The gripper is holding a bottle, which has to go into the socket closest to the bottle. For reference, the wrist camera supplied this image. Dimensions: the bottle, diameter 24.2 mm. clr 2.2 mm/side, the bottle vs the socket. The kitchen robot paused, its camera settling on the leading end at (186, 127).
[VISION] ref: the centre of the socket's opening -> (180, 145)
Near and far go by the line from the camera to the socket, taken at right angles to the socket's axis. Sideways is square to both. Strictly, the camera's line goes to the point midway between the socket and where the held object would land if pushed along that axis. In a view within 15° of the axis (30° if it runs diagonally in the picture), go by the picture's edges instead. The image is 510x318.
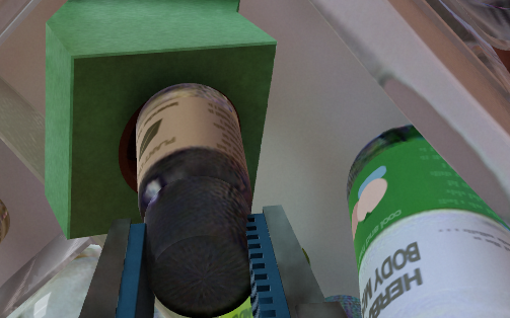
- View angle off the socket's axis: 36°
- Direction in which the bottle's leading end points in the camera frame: [0.01, -0.53, 0.85]
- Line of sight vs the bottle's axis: 28°
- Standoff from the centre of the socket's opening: 6.4 mm
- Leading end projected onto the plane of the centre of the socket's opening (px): (176, 116)
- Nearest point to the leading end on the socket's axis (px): (190, 156)
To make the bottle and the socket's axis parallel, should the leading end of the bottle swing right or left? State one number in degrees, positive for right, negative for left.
-16
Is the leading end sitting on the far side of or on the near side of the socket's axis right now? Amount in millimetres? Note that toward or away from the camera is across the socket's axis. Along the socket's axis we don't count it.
Near side, 7.4 mm
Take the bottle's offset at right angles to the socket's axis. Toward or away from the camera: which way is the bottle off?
Toward the camera
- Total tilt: 20°
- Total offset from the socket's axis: 8.4 mm
